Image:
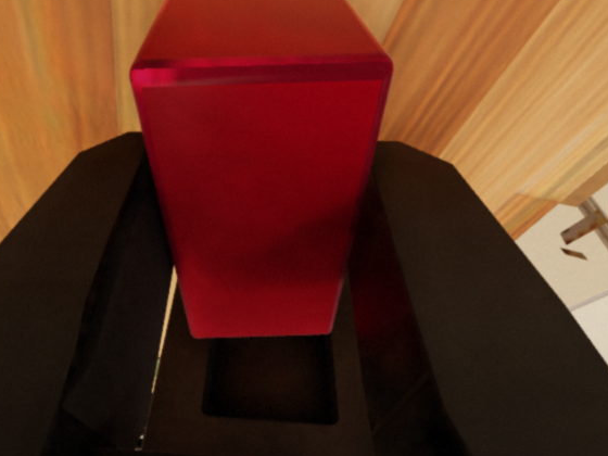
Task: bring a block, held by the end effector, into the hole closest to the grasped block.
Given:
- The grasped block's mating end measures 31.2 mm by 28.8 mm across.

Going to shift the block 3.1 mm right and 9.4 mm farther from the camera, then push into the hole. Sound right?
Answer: Not yet. That move goes the wrong way. Tilt the block's back end 5° closer to the camera, pivoting on its leading end. Twist it 5° clockwise, as seen from its back end. Move the block 3.1 mm right and 9.4 mm closer to the camera. Then push it straight in.
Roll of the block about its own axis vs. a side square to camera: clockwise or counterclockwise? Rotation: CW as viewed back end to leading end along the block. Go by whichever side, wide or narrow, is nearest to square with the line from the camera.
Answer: counterclockwise
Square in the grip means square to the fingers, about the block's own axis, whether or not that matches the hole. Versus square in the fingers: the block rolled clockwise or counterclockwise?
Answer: counterclockwise
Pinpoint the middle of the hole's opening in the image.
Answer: (270, 341)
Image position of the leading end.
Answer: (258, 272)
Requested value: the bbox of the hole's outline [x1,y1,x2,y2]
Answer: [200, 277, 339, 425]
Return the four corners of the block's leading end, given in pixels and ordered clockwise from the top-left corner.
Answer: (201, 223), (309, 219), (332, 337), (190, 341)
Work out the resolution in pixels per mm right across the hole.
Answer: 4.1
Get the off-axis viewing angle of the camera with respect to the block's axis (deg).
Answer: 33°
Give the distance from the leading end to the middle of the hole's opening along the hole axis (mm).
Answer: 16.1 mm
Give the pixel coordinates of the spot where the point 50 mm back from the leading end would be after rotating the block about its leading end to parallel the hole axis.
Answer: (255, 97)
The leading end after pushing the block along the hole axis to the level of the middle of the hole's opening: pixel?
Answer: (258, 303)
